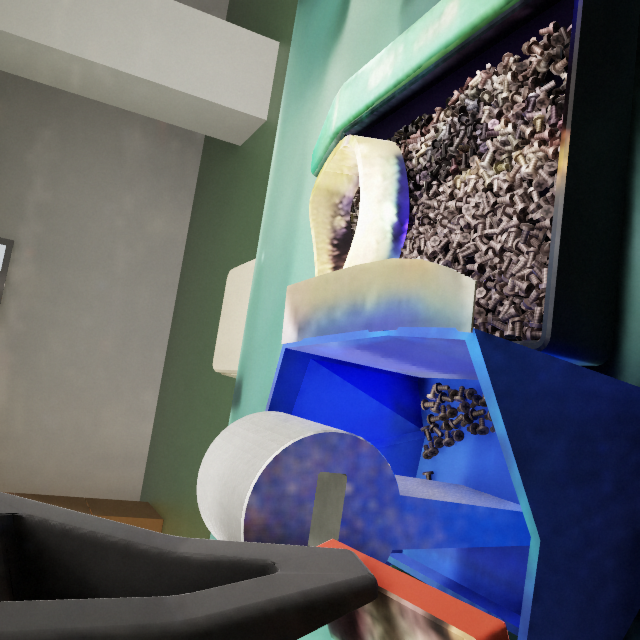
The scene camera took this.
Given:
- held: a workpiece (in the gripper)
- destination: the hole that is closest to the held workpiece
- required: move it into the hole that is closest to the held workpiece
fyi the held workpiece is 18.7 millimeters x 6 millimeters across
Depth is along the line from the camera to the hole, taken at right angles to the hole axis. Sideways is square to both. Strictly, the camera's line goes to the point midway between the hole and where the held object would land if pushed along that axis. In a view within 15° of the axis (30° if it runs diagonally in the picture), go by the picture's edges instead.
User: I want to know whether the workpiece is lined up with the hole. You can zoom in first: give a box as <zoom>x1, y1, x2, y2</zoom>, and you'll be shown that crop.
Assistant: <zoom>240, 320, 560, 640</zoom>
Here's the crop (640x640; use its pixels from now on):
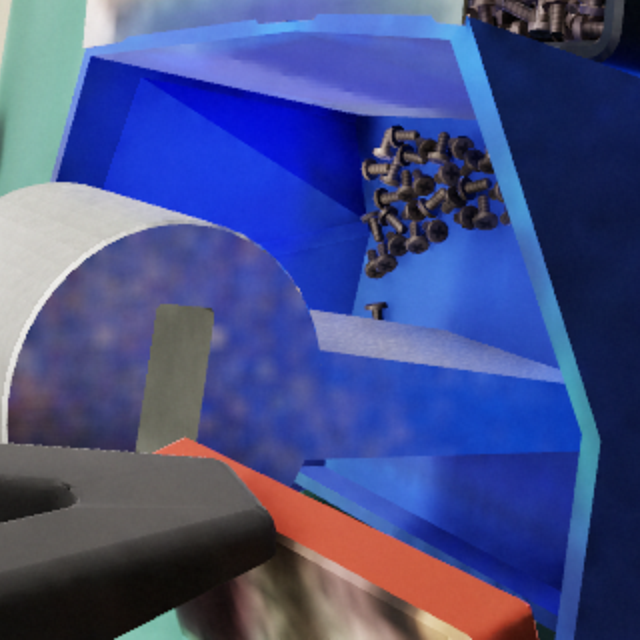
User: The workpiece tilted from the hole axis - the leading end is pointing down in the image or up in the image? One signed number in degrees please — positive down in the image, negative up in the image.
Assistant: +4
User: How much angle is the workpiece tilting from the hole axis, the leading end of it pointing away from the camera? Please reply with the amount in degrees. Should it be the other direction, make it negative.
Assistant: -2
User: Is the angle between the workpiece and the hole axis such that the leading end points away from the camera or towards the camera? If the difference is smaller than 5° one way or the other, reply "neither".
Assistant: neither
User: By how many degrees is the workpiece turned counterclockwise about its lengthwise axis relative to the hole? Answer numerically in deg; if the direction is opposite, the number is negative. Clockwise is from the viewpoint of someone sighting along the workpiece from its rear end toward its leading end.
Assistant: +24
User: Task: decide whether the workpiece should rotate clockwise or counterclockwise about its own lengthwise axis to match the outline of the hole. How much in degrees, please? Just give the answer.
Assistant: 24° clockwise
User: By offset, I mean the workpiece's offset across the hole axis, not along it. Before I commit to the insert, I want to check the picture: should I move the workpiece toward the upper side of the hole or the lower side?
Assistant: Move it toward the upper side in the picture.
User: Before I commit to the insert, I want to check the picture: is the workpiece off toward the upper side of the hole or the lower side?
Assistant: It's off toward the lower side in the picture.
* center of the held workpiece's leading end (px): (182, 533)
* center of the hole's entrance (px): (173, 398)
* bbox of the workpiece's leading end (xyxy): [134, 433, 228, 635]
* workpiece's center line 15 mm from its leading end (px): (266, 586)
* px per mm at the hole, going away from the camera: 8.3
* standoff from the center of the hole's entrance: 8.3 mm
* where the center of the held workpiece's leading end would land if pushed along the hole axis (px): (147, 505)
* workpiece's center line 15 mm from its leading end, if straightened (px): (255, 594)
